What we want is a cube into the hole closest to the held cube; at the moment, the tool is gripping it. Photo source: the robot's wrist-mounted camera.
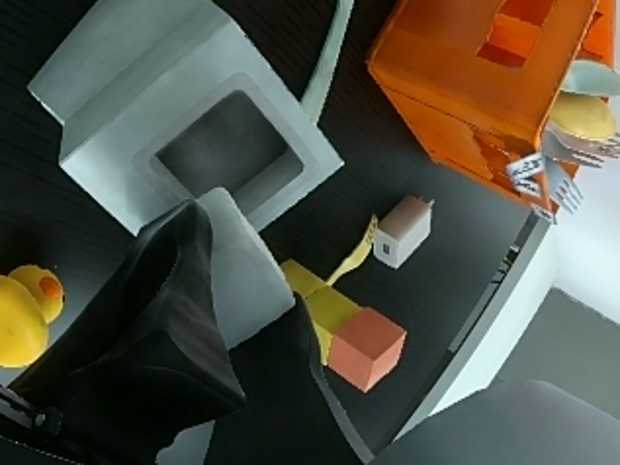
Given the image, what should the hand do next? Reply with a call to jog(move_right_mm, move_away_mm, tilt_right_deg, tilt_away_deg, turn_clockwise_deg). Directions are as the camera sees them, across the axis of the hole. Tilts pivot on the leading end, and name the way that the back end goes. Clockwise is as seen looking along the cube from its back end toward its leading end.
jog(16.7, -19.3, -4, 2, -7)
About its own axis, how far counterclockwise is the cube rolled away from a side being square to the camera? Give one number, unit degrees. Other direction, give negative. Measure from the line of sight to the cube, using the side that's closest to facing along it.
+12
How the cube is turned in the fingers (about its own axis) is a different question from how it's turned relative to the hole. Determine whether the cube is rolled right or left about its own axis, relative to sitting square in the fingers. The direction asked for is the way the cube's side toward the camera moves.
Right
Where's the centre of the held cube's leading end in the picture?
[203, 249]
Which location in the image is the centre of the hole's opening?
[229, 165]
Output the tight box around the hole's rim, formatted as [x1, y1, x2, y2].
[143, 83, 308, 238]
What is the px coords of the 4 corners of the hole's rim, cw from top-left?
[143, 162], [239, 83], [308, 167], [219, 238]
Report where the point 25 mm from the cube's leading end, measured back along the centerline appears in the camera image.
[223, 295]
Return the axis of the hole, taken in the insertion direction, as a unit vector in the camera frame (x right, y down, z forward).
[-0.18, -0.37, 0.91]
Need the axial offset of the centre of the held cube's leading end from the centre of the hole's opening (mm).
8.2 mm
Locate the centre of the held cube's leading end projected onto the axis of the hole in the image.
[235, 177]
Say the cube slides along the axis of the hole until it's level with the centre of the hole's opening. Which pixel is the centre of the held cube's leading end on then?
[198, 235]
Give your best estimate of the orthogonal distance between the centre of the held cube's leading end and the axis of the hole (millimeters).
25.6 mm
